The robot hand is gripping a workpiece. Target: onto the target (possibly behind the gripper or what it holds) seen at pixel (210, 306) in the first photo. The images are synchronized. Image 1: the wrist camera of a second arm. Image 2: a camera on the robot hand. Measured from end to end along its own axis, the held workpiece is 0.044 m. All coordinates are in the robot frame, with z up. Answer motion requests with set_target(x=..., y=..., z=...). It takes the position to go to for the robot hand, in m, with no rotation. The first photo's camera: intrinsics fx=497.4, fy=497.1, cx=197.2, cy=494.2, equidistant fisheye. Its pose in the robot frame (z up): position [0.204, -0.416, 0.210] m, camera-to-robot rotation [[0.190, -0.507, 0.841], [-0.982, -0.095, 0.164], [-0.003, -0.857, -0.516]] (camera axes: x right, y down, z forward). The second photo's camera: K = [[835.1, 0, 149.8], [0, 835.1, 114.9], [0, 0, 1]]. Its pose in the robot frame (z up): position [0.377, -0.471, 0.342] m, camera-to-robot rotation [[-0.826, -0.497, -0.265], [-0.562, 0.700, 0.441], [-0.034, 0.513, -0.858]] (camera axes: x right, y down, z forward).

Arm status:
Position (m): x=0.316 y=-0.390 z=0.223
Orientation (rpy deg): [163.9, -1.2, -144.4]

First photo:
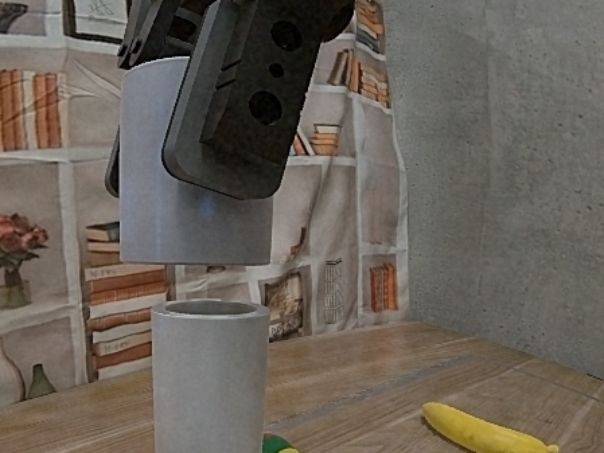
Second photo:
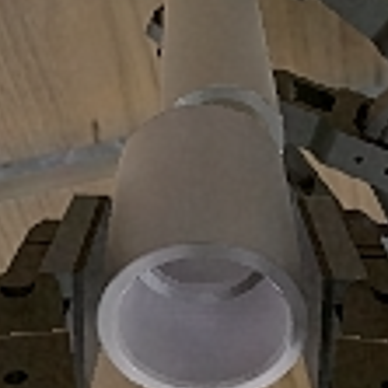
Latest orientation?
[163.9, -1.2, -144.4]
